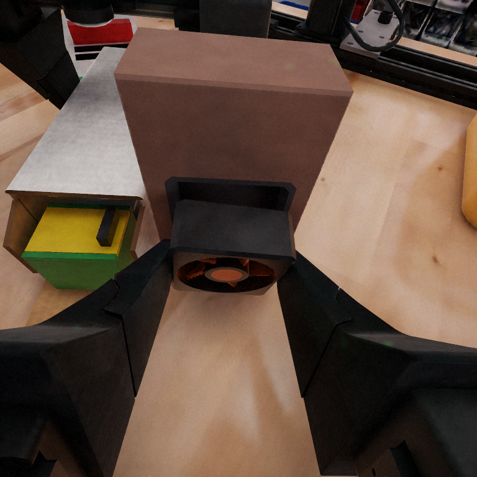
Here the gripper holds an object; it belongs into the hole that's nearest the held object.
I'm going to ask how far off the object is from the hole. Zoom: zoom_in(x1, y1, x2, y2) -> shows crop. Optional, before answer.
zoom_in(90, 80, 340, 330)
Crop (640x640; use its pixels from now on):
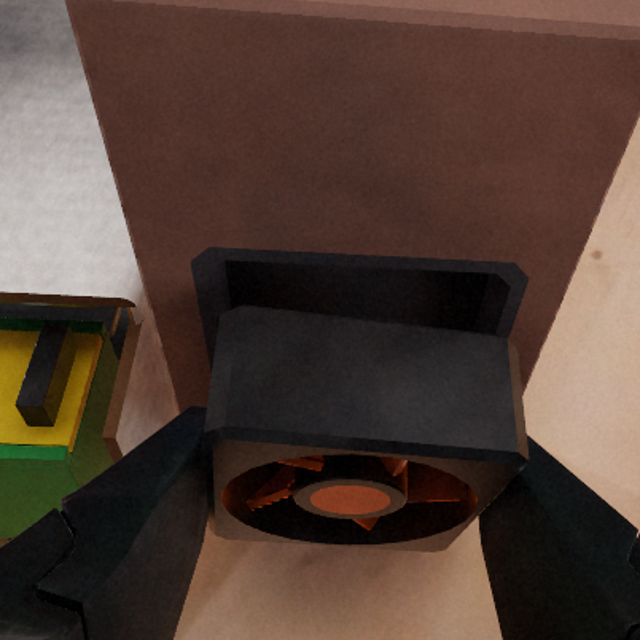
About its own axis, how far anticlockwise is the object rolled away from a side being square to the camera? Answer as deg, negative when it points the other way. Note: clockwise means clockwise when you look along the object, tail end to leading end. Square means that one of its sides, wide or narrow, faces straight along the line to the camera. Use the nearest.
-8
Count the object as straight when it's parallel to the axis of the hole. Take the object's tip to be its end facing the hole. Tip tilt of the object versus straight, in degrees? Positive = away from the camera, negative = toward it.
-7°
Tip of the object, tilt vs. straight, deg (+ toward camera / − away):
7°
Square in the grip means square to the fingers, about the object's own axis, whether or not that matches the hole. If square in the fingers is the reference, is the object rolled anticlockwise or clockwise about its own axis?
clockwise
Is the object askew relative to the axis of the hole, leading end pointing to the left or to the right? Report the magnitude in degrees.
right, 1°
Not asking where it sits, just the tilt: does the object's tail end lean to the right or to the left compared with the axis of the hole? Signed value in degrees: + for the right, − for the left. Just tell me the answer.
-1
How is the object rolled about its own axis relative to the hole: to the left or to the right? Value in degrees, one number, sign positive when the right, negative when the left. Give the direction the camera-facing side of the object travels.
6
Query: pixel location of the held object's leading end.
(353, 390)
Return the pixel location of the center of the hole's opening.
(355, 363)
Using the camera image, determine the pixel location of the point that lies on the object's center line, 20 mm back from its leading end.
(350, 506)
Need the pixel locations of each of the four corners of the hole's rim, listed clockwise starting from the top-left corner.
(206, 259), (515, 274), (461, 438), (234, 431)
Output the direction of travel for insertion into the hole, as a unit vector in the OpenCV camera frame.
[-0.01, -0.82, 0.58]
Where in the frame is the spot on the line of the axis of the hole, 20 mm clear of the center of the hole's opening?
(354, 468)
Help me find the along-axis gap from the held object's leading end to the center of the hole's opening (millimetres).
5.1 mm
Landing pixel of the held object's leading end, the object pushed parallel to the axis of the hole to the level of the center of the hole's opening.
(353, 365)
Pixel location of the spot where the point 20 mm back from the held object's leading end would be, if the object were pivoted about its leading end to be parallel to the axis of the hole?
(351, 500)
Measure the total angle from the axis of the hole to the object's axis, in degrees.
7°
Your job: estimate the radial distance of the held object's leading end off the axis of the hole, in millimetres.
0.7 mm
